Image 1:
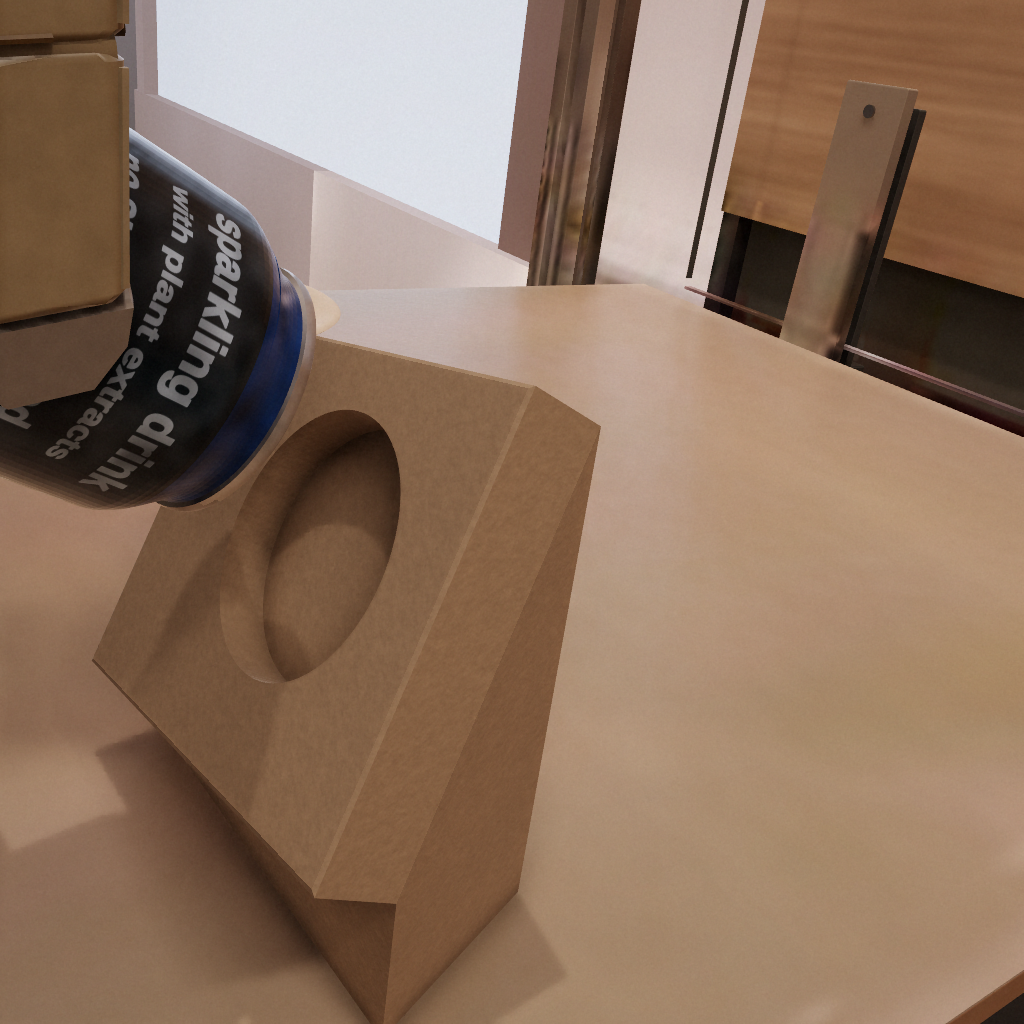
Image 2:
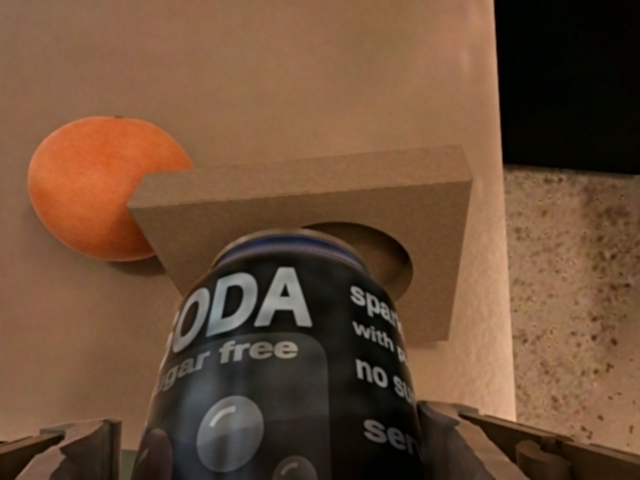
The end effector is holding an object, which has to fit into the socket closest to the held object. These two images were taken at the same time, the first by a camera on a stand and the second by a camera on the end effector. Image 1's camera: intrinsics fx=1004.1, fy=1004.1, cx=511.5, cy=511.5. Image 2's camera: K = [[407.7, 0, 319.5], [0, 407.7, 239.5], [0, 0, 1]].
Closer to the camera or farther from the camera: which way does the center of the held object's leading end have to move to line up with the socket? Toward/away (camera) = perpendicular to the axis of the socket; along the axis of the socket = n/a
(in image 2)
Farther
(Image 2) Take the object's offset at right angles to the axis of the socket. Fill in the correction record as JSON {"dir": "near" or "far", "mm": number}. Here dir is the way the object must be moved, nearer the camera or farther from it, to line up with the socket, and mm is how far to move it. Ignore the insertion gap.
{"dir": "far", "mm": 20.4}
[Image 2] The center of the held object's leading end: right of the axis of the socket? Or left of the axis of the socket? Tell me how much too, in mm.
16.6 mm left
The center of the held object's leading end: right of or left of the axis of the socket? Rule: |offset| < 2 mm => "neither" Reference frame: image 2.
Left
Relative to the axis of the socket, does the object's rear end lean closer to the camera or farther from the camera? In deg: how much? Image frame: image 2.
3° closer
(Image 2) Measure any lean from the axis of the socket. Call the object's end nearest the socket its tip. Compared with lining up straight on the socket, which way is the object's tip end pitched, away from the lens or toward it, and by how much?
Away from the lens, 3°
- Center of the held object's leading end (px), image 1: x=227, y=389
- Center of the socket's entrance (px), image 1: x=303, y=541
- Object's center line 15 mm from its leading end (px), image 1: x=165, y=356
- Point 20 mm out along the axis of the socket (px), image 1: x=222, y=512
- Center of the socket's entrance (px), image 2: x=337, y=276
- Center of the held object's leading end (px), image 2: x=291, y=288
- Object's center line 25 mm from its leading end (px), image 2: x=288, y=354
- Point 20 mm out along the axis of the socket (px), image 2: x=336, y=317
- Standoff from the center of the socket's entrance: 23.6 mm
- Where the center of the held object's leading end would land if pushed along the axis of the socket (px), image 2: x=297, y=238
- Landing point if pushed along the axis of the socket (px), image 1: x=317, y=431
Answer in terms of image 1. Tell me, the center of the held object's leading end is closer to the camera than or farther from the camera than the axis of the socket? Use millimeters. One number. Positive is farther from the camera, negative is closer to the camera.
+12.2
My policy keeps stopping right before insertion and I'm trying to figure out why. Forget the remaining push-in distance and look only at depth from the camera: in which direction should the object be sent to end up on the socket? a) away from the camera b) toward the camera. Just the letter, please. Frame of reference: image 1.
b
